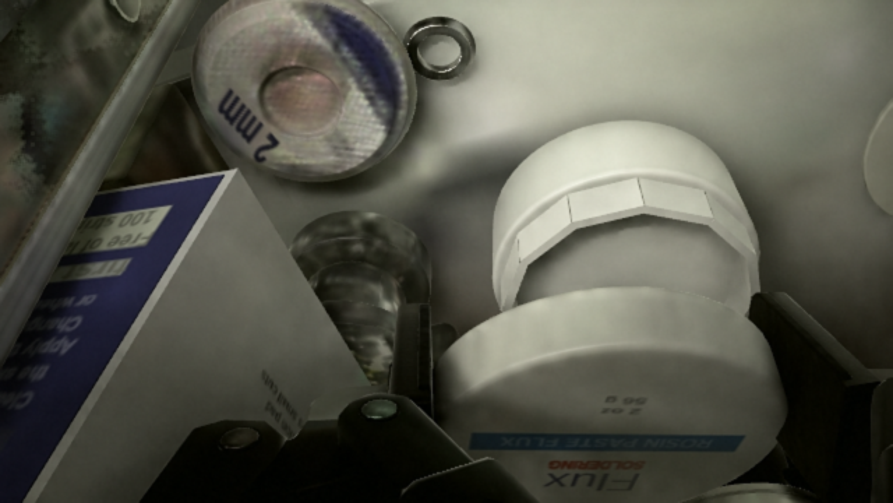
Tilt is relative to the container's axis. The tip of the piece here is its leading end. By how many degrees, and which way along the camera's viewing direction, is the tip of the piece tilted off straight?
8° toward the camera
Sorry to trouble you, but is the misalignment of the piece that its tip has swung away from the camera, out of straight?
No
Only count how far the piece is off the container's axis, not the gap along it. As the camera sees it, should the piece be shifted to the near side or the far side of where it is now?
the far side
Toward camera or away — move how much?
12.8 mm away from the camera.
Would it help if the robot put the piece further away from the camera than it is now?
Yes
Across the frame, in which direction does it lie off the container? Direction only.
left
